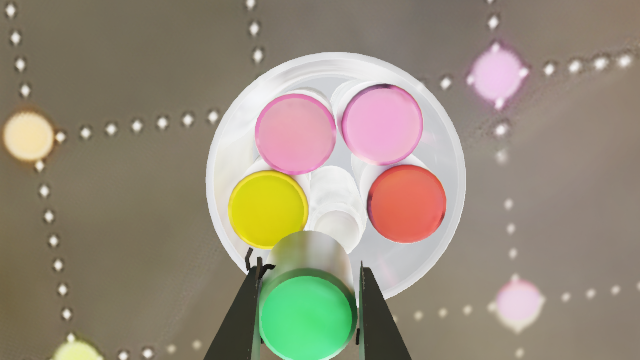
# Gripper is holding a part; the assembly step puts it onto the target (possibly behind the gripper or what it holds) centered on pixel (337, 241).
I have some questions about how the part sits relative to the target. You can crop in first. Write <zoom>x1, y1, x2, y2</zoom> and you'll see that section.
<zoom>230, 200, 380, 350</zoom>
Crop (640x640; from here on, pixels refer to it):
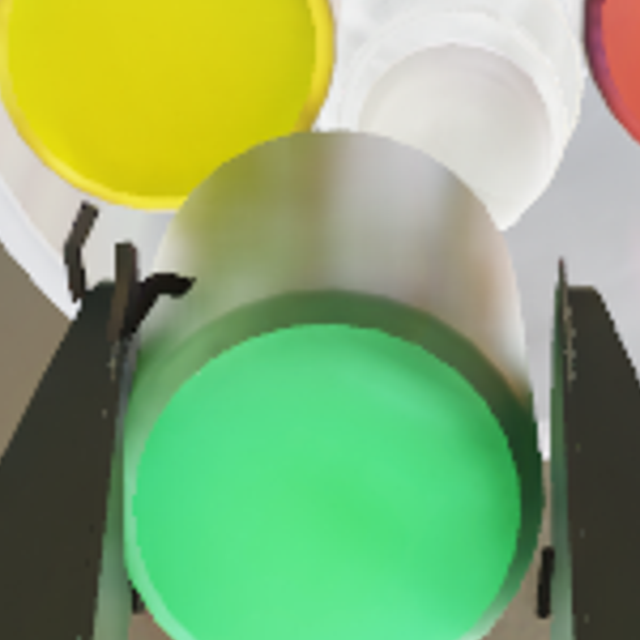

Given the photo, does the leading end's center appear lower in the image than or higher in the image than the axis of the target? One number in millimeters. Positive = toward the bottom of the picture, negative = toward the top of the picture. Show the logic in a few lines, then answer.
Leading end at (332, 307), target at (460, 176)
Gap along the axis ≈ 18.9 mm
Pushed straight on, it lands at (335, 206)
Its miss has a component of 29.9 px toward the bottom of the picture
Scale that way ≈ 19.49 px/mm
Offset = 29.9 / 19.49 = 1.5 mm
=> 1.5

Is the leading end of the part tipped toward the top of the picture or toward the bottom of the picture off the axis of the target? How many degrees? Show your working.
Leading end at (332, 307)
20 mm back along its center line: (327, 474)
If it were straight, that would be at (329, 446)
The difference has a component of 28.6 px toward the bottom of the picture
At about 25.27 px/mm, that's 28.6 / 25.27 = 1.1 mm
Its back end leans asin(1.1 / 20) = 3° that way, so its leading end points toward the top of the picture
=> 3° up

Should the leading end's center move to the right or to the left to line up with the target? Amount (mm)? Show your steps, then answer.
Leading end at (332, 307), target at (460, 176)
Gap along the axis ≈ 18.9 mm
Pushed straight on, it lands at (335, 206)
Its miss has a component of 124.2 px to the left
Scale that way ≈ 19.95 px/mm
Offset = 124.2 / 19.95 = 6.2 mm
=> 6.2 mm right
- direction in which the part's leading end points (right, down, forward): [-0.01, -0.20, 0.98]
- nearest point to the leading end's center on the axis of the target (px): (473, 273)
